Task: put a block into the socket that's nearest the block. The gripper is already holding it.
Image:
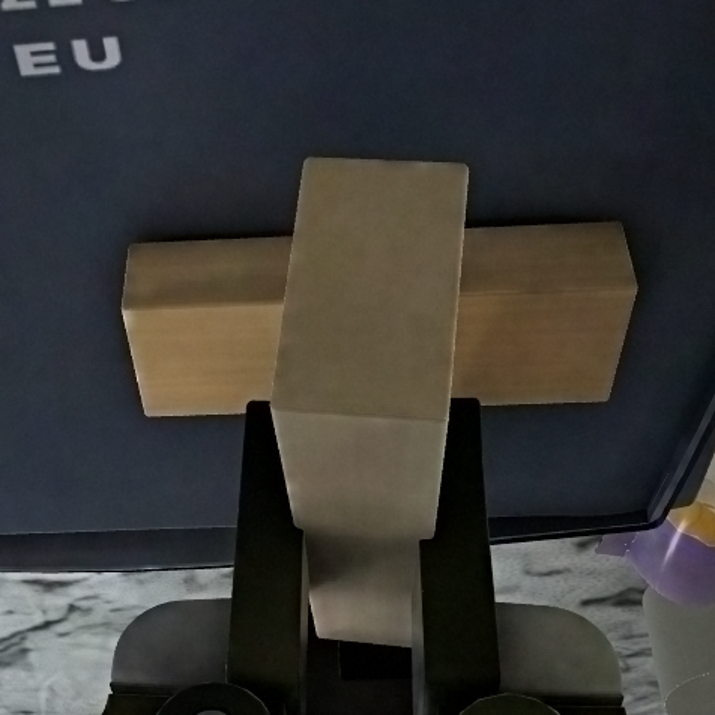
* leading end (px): (376, 559)
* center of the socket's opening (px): (390, 600)
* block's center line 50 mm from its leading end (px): (374, 409)
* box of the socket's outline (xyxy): [336, 526, 449, 679]
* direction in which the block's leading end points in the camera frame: [0.11, 0.36, 0.93]
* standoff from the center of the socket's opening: 6.1 mm
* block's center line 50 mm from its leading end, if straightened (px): (376, 309)
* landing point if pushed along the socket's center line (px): (376, 582)
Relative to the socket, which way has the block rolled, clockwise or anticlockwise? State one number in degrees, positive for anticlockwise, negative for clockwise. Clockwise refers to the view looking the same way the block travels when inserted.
-7
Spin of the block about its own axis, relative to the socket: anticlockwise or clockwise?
clockwise
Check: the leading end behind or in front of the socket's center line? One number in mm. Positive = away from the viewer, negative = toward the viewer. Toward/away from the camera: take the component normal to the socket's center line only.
3.1
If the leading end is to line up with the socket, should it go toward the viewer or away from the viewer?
toward
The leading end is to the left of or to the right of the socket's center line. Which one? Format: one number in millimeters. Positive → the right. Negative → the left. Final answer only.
-2.1
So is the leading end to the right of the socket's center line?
no
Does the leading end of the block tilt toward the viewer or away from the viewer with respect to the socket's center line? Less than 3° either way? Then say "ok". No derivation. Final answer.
away
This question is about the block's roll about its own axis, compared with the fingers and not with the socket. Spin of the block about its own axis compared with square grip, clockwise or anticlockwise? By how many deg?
clockwise, 5°
